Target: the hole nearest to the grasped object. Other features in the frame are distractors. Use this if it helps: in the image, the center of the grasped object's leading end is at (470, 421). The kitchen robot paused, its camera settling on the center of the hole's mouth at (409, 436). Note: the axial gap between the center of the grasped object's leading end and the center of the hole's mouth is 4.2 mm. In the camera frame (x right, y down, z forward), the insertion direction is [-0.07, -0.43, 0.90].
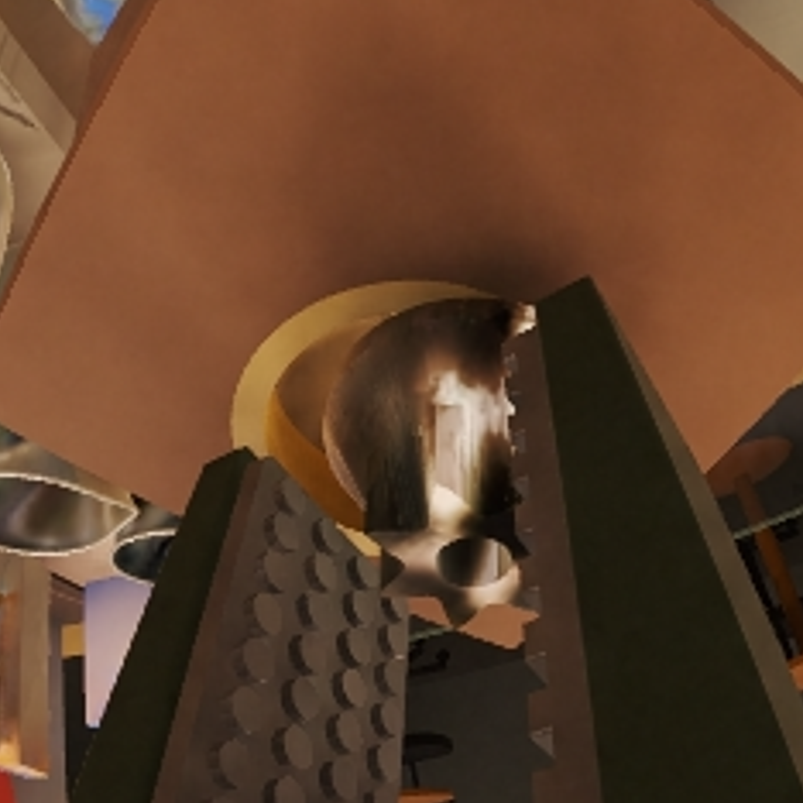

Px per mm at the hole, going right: 9.9
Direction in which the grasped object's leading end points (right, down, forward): [0.02, -0.43, 0.90]
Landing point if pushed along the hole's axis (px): (466, 395)
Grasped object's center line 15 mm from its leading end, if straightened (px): (490, 534)
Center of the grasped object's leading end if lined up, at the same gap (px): (411, 463)
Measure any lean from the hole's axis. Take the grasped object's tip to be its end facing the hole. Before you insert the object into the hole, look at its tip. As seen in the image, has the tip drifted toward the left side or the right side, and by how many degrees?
The right side, 5.5 degrees
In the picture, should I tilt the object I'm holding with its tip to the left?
Yes
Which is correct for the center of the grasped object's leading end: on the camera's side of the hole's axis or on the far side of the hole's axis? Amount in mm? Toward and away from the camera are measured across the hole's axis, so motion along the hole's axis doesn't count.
Camera's side, 4.4 mm
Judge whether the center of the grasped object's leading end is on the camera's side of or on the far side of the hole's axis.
Camera's side
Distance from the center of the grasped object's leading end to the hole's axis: 7.5 mm
